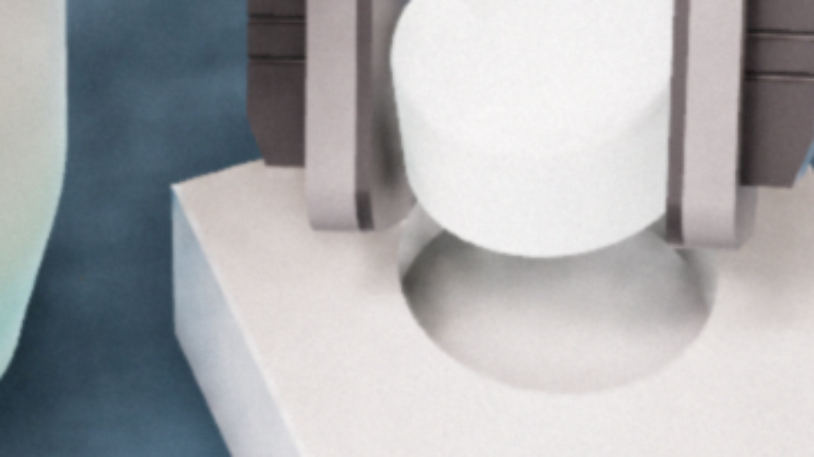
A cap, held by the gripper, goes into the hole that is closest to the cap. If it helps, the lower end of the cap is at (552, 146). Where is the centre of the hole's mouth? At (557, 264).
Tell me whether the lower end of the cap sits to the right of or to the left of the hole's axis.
left
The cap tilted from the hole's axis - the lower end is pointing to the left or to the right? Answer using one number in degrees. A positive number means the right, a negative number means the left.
9
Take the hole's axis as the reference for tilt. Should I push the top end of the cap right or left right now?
Right
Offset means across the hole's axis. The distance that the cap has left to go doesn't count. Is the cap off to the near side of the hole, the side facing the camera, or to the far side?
far
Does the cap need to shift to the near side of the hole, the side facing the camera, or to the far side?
near
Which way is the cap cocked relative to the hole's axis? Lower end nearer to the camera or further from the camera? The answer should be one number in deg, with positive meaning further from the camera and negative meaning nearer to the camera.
-2
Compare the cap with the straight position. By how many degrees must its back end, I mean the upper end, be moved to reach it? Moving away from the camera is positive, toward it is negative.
-2°
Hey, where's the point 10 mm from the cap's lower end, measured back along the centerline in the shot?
(544, 80)
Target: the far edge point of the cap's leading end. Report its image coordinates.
(564, 39)
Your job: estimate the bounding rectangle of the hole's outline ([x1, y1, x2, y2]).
[398, 142, 718, 393]
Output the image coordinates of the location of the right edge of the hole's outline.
(718, 280)
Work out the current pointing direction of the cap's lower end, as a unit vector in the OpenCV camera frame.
[0.17, 0.67, 0.73]
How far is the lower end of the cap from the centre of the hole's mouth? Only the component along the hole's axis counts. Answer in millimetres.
12.2 mm
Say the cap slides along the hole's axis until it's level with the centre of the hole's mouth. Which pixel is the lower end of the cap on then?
(545, 219)
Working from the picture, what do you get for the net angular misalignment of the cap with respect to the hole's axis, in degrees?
9
